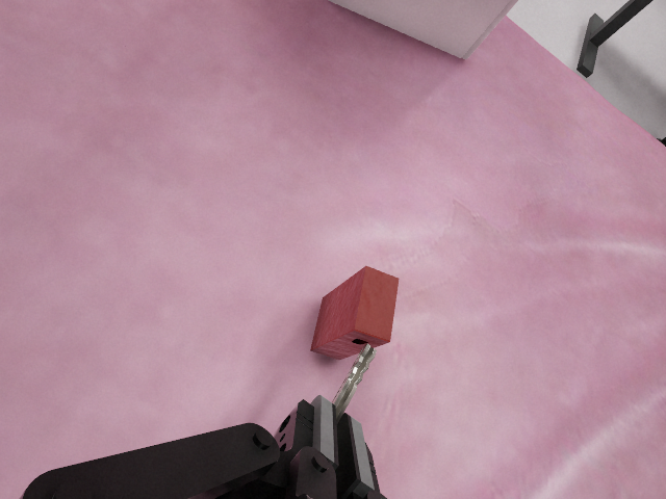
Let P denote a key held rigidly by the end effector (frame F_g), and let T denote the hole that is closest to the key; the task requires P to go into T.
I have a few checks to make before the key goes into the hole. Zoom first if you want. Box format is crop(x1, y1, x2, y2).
crop(310, 300, 420, 410)
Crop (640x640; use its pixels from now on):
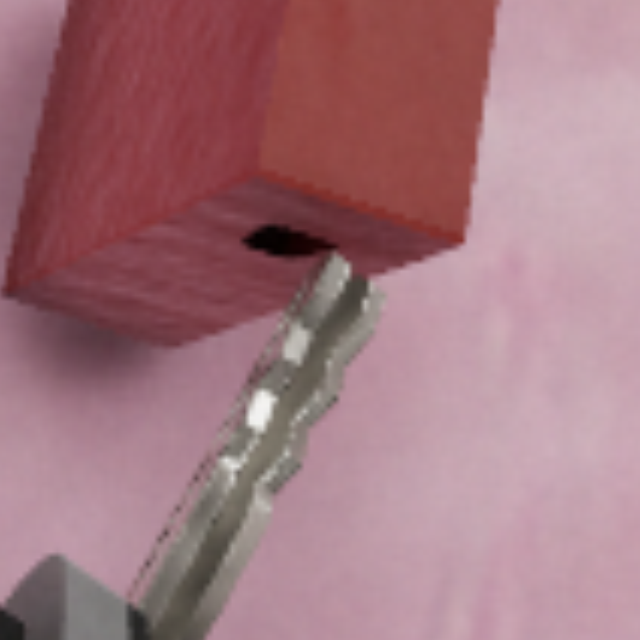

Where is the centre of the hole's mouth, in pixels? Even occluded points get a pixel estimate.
(284, 243)

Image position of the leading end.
(350, 268)

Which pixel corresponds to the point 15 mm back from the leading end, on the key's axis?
(244, 459)

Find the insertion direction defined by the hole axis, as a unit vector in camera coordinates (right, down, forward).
[0.20, -0.86, 0.47]

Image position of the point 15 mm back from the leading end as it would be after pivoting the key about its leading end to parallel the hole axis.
(315, 487)

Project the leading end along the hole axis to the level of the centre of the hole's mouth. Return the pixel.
(356, 230)

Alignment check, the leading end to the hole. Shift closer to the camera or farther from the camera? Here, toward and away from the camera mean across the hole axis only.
Farther

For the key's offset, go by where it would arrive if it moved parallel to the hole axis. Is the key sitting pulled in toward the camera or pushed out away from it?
Pulled in toward the camera, 6.5 mm.
